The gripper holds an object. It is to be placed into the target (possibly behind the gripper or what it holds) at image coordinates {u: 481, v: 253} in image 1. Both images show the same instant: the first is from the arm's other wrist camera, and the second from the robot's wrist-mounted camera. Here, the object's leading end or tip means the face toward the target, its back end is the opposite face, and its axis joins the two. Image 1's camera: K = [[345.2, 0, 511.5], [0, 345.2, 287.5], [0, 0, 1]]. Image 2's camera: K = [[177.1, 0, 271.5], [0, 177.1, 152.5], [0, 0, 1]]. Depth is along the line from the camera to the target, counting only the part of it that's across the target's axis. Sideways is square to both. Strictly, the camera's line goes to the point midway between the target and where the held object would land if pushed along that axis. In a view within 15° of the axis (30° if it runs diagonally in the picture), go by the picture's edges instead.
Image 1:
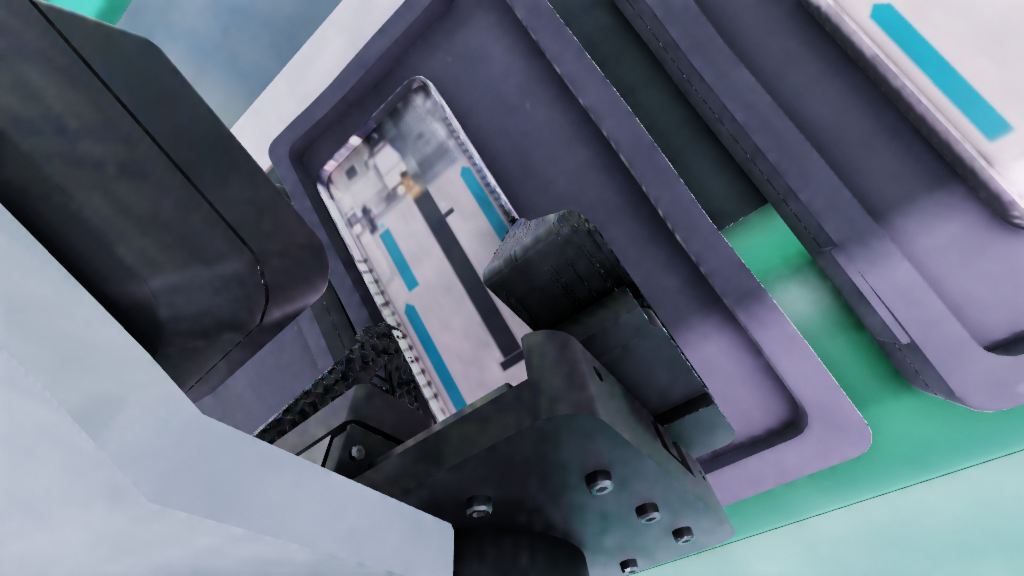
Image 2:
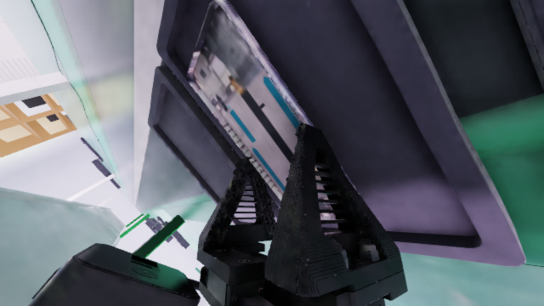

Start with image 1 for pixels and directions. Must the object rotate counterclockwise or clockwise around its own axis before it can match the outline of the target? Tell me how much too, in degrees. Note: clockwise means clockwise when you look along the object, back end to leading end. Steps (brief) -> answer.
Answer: Across its leading end, its midline runs from [373, 132] to [555, 449]
Matched to the target, that would run from [374, 131] to [554, 450]
So it's rolled about 0°
Answer: 0°
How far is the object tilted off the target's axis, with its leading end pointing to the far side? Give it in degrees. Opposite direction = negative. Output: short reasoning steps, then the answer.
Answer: If it were straight, the object would be seen about 29° from end-on
It's seen about 30° from end-on
Its back end leans 30 - 29 = 1° to the far side, so its leading end points to the near side
Answer: -1
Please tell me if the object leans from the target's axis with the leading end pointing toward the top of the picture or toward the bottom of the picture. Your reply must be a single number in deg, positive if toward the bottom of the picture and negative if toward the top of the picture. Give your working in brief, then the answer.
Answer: Leading end at [454, 274]
10 mm back along its center line: [442, 274]
If it were straight, that would be at [443, 273]
The difference has a component of 0.1 px toward the bottom of the picture
At about 2.41 px/mm, that's 0.1 / 2.41 = 0.0 mm
Its back end leans asin(0.0 / 10) = 0° that way
Answer: 0
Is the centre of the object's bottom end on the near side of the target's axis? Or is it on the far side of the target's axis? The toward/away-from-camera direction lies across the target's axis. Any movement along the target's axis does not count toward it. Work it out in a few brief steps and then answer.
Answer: Image 1: leading end at [454, 274], target at [481, 253]
Image 2: leading end at [273, 137], target at [285, 126]
Let g be the gap along the axis, d the offset away from image 1's camera, and s the offset downward in image 1
s ≈ 11.2 mm
In image 1 it looks 9.2 mm out along the axis: 0.43 g + 0.9 d - 0.08 s = 9.2
In image 2 it looks 12.7 mm out along the axis: 0.68 g + 0.48 d + 0.56 s = 12.7
Solving: g = 2.3 mm, d = 10.1 mm
Answer: Far side
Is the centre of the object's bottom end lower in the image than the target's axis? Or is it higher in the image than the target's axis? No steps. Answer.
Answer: Lower
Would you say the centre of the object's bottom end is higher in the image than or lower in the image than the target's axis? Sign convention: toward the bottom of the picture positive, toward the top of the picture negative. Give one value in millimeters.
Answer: 11.2
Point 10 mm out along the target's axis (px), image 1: [471, 250]
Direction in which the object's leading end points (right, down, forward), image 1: [0.35, 0.00, 0.94]
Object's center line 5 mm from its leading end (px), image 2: [269, 140]
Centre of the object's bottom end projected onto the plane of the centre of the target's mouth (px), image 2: [274, 135]
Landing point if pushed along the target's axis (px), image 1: [457, 275]
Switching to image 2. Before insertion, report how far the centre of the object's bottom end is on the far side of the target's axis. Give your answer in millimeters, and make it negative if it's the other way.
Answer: 15.0
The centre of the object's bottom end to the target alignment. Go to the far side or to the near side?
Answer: Near side
